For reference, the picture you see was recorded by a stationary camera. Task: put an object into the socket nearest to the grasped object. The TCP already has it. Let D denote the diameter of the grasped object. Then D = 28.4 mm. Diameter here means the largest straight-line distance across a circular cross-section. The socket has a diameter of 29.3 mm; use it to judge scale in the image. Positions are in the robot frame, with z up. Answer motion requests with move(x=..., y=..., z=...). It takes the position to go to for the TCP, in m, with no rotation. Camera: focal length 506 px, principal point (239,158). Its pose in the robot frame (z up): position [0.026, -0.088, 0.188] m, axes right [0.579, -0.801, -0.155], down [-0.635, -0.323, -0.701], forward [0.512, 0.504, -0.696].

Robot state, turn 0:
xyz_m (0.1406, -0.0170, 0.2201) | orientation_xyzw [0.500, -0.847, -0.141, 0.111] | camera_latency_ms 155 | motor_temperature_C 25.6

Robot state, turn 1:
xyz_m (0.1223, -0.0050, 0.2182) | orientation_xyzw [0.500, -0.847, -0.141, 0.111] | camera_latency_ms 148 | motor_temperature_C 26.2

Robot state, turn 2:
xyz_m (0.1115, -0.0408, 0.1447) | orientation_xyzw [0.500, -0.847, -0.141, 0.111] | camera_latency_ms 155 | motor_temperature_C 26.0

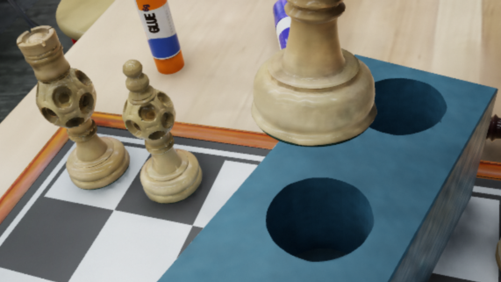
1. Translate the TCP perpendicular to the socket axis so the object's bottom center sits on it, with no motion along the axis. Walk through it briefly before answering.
Now at (0.1115, -0.0408, 0.1447)
Move by (-0.0028, -0.0013, 0.0000)
x: 0.1115 - 0.0028 = 0.1087
y: -0.0408 - 0.0013 = -0.0421
z: 0.1447 + 0.0000 = 0.1447
=> move(x=0.1087, y=-0.0421, z=0.1447)
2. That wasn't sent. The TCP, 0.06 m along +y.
move(x=0.1115, y=0.0192, z=0.1447)
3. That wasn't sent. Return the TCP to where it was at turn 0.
move(x=0.1406, y=-0.0170, z=0.2201)
